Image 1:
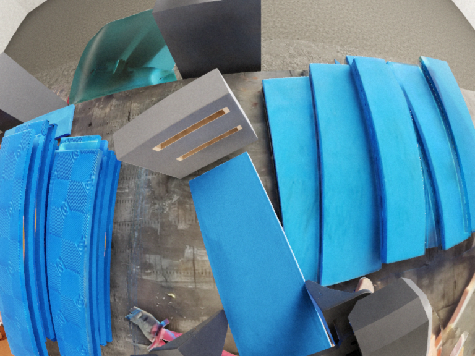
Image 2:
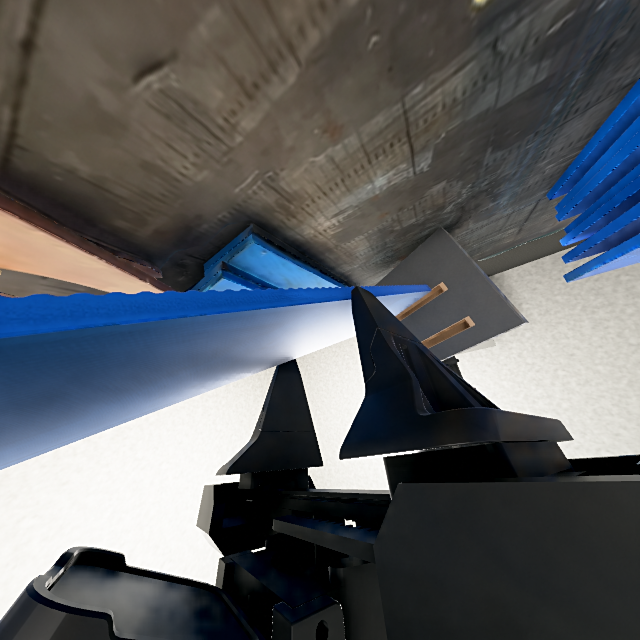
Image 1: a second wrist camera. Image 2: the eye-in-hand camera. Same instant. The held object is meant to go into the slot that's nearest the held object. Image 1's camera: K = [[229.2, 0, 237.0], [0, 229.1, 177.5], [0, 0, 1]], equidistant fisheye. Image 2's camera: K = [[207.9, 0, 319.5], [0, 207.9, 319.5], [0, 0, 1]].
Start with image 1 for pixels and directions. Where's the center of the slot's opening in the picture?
(208, 143)

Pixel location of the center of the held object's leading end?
(218, 167)

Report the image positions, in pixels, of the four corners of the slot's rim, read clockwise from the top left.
(179, 157), (236, 127), (238, 130), (183, 159)

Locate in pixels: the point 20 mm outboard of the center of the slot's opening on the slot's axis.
(214, 160)

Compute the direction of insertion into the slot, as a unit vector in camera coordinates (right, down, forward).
[-0.38, -0.90, 0.24]

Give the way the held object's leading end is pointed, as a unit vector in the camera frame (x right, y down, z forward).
[-0.32, -0.85, 0.41]

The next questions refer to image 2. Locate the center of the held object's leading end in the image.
(402, 307)

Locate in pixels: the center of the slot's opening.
(414, 306)

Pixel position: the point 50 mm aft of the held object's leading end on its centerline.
(381, 312)

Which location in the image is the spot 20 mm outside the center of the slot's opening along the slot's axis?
(406, 305)

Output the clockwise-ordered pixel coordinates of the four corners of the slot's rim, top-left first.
(389, 319), (439, 284), (444, 291), (393, 325)

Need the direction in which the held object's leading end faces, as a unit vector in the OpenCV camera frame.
[0.68, -0.15, 0.72]

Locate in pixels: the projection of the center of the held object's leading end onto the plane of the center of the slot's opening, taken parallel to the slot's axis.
(414, 308)

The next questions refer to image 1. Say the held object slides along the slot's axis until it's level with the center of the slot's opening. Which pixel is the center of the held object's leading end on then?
(208, 142)

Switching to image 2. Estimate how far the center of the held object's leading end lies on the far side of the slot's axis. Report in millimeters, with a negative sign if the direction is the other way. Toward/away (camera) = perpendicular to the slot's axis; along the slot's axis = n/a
-1

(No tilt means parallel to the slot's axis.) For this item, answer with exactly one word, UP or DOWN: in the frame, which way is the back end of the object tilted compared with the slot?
DOWN

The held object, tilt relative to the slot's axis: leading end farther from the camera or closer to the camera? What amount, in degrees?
farther, 7°

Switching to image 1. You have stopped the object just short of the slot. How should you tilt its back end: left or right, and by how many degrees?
Right, 3°
